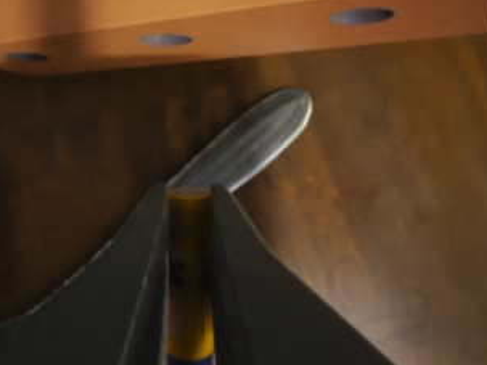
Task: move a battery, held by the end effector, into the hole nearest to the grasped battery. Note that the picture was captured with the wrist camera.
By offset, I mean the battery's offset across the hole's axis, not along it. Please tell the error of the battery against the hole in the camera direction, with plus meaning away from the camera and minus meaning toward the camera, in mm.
-5.6 mm
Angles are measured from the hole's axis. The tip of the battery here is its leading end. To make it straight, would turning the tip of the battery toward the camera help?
No
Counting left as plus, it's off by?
-5.1 mm
